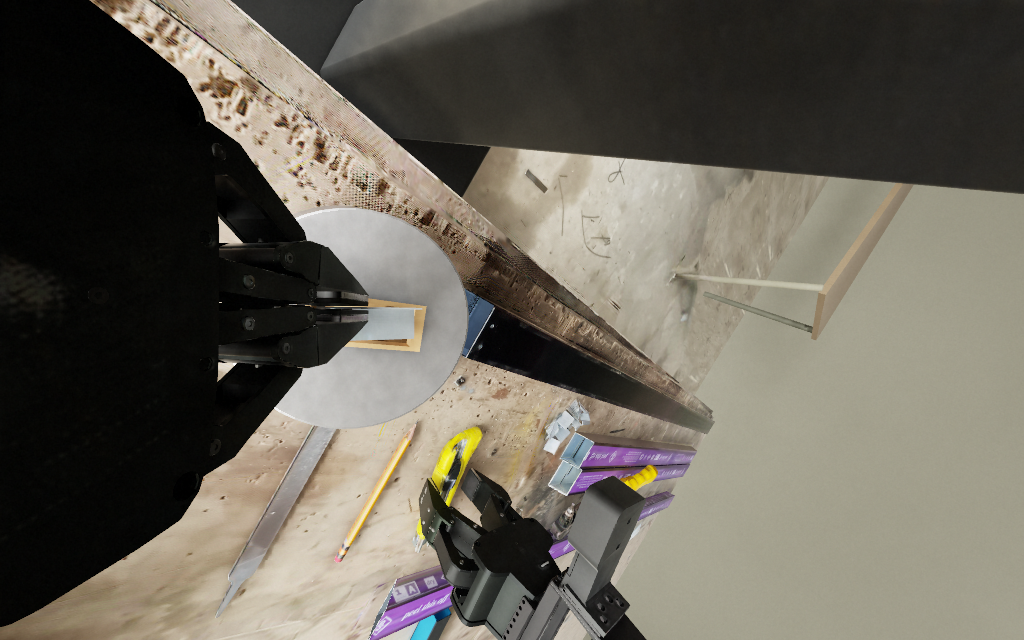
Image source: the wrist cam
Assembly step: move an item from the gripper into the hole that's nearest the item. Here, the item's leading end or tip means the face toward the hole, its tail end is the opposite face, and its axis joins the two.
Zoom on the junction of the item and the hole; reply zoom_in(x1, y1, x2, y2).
zoom_in(250, 200, 480, 430)
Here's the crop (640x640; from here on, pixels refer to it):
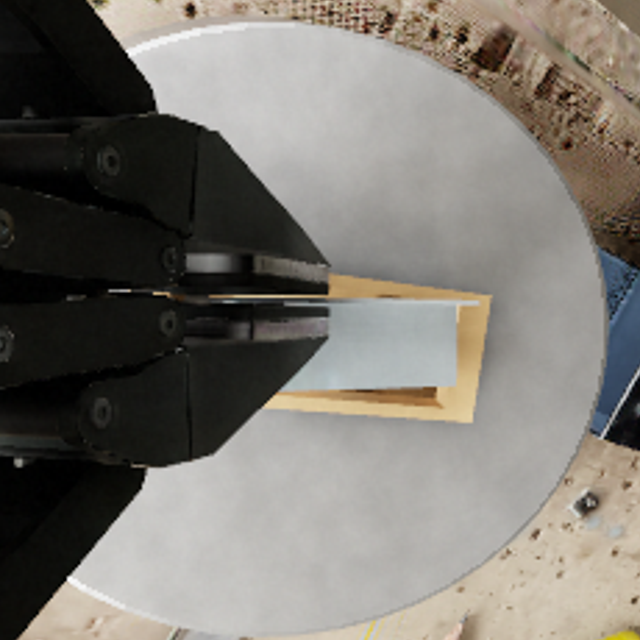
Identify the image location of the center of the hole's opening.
(318, 342)
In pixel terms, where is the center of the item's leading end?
(329, 344)
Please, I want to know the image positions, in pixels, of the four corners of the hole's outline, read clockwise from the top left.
(172, 266), (460, 304), (444, 408), (157, 386)
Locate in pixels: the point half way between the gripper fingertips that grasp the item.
(249, 299)
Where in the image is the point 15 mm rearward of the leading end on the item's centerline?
(341, 347)
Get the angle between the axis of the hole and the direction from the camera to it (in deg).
10°
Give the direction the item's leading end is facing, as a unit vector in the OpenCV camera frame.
[-0.50, -0.03, 0.86]
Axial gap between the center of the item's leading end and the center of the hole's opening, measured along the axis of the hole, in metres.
Can't tell exactly when looking along the axis: about 0.001 to 0.022 m. A look from the side would help.
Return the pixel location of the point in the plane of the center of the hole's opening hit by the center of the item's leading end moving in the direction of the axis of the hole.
(324, 336)
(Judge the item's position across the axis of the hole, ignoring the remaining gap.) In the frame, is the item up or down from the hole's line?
It's up from the line in the frame.
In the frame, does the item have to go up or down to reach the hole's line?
It has to go down in the frame.
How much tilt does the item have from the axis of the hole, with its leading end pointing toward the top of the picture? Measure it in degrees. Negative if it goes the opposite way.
-7
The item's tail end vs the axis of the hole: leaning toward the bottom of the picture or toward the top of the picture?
Up
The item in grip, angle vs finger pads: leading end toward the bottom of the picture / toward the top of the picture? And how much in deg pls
0°
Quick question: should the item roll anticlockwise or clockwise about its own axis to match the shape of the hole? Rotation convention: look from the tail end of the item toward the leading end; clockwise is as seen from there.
Clockwise
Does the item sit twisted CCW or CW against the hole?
It sits twisted 7° CCW.
